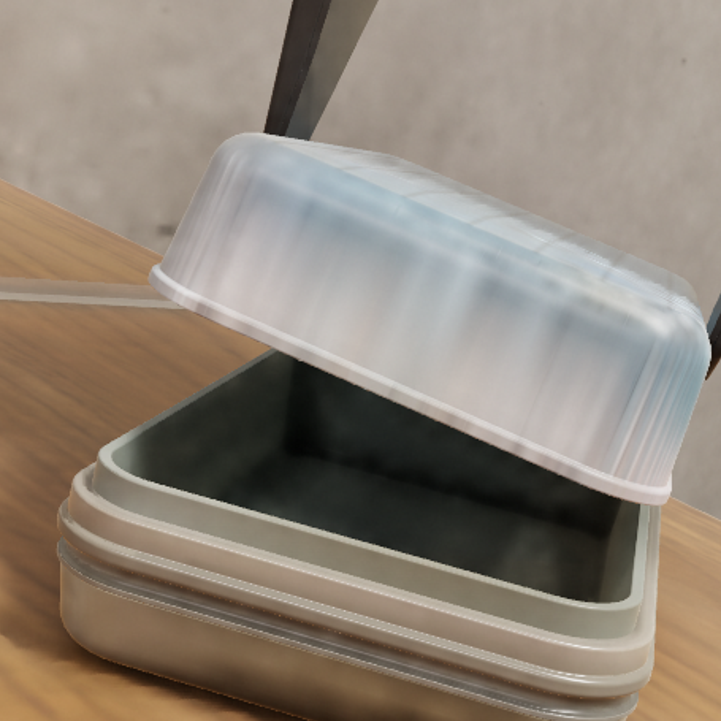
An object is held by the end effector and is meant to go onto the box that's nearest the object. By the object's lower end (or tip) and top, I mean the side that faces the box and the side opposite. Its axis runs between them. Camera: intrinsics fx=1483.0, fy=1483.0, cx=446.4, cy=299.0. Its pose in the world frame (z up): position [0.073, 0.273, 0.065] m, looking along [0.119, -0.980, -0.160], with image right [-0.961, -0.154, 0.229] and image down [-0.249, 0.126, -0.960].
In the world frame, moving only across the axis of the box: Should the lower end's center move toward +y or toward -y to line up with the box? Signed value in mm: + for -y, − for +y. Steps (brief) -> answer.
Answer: Move to the right ≈ -0.7 mm, along [-0.99, -0.11, 0.00]
Move further from the camera ≈ -14.6 mm, along [0.11, -0.99, 0.00]
y: -0.7 × -0.11 + -14.6 × -0.99 = 14.5 mm
Final answer: -14.5

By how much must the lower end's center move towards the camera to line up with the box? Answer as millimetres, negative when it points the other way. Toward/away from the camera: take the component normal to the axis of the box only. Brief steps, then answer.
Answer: Lower end at x=453, y=352, box at x=427, y=439
Gap along the axis ≈ 12.0 mm
Pushed straight on, it lands at x=436, y=419
Its miss has a component of 21.7 px further from the camera
Scale that way ≈ 1.49 px/mm
Offset = 21.7 / 1.49 = 14.6 mm
Final answer: +14.6

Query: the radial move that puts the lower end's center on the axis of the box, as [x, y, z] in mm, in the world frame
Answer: [-0.9, 14.6, 0.0]

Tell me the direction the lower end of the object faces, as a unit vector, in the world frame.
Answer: [0.15, 0.06, -0.99]

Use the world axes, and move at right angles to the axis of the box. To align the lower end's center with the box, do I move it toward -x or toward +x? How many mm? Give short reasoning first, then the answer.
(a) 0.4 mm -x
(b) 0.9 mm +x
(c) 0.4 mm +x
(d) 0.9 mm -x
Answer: Move to the right ≈ -0.7 mm, along [-0.99, -0.11, 0.00]
Move further from the camera ≈ -14.6 mm, along [0.11, -0.99, 0.00]
x: -0.7 × -0.99 + -14.6 × 0.11 = -0.9 mm
Final answer: d

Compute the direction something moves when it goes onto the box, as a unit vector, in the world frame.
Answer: [0.00, 0.00, -1.00]

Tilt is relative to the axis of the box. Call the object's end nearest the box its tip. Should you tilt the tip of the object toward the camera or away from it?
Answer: away

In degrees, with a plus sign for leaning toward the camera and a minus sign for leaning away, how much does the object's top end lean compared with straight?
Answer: -2°

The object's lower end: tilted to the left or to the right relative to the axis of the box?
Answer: left

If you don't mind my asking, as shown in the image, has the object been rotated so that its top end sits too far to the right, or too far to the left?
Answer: Its top end sits 9° too far to the right.

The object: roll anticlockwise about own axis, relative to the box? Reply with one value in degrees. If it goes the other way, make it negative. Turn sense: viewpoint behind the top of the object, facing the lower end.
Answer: -1

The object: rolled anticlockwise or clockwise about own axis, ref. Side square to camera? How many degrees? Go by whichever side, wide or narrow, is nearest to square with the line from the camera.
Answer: clockwise, 5 deg

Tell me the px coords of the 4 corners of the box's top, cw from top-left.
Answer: x=69, y=463, x=299, y=329, x=657, y=424, x=644, y=625

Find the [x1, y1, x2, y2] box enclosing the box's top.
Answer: [69, 329, 657, 625]

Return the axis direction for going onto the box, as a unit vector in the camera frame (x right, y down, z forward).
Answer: [-0.23, 0.96, 0.16]
